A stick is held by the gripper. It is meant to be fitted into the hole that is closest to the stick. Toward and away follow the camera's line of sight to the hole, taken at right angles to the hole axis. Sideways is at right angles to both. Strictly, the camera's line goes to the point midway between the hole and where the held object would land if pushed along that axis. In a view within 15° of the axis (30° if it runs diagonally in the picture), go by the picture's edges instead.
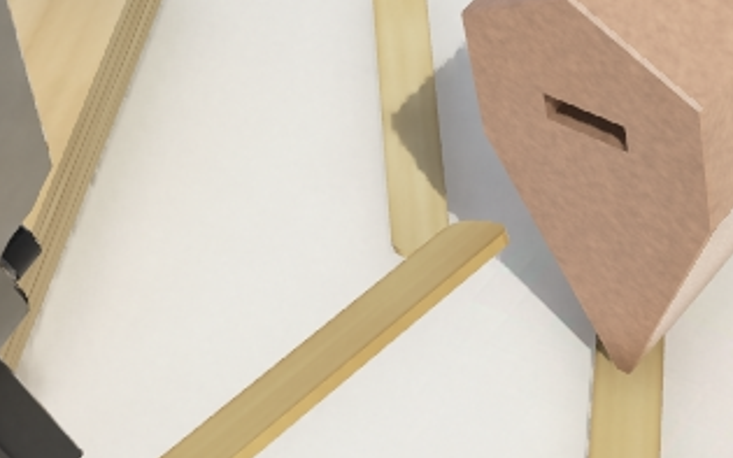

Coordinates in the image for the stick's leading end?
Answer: (486, 227)
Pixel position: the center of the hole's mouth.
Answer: (585, 122)
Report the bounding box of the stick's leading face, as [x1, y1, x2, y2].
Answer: [457, 218, 516, 236]
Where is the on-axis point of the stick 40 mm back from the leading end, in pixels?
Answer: (256, 416)
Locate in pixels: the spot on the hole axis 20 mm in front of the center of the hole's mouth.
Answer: (488, 227)
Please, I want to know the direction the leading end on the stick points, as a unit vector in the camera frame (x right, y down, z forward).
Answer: [0.61, -0.51, 0.61]
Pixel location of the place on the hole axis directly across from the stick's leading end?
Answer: (488, 227)
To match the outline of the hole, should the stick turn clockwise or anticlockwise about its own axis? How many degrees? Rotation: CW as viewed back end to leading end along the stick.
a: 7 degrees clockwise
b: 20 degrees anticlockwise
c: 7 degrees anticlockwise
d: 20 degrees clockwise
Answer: d
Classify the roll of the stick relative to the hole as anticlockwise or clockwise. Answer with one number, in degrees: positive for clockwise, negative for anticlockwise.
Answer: -20
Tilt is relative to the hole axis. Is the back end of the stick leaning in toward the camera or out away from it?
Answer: toward
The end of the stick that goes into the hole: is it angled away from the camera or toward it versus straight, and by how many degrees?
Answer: Away from the camera, 8°
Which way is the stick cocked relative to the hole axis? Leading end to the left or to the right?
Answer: Right
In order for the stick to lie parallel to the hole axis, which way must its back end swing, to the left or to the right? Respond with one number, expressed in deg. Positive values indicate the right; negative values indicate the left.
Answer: 6
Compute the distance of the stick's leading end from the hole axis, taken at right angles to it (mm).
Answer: 0 mm
